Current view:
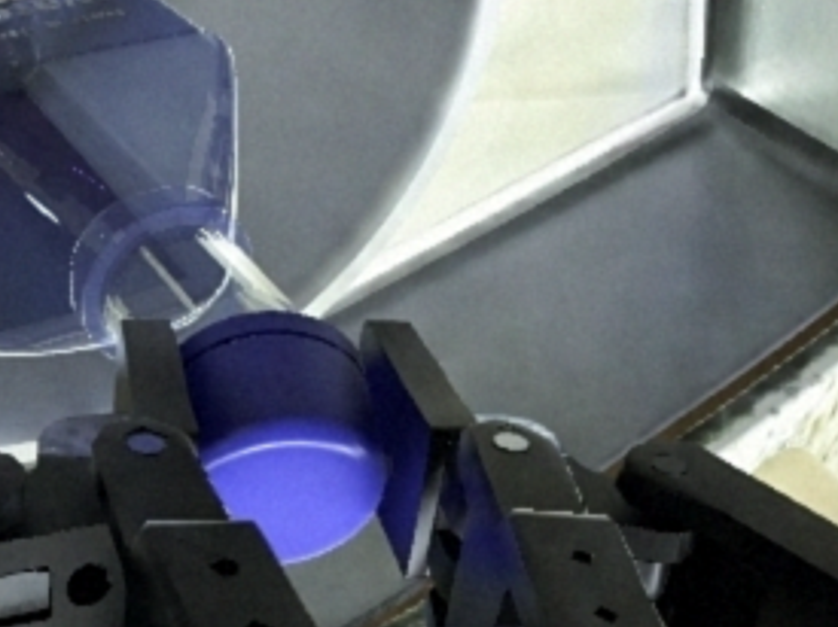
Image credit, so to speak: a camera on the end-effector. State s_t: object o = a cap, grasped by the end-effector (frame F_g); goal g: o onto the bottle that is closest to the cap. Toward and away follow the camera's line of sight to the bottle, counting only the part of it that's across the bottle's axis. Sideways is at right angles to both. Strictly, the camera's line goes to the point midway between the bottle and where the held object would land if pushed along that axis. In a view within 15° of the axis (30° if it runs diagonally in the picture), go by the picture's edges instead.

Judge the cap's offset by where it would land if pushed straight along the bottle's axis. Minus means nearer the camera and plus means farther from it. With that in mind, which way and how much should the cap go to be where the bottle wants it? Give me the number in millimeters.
+2.0 mm
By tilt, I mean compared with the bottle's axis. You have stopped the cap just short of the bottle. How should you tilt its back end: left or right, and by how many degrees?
Right, 21.0°
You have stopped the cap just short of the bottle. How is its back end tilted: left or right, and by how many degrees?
Left, 21.0°
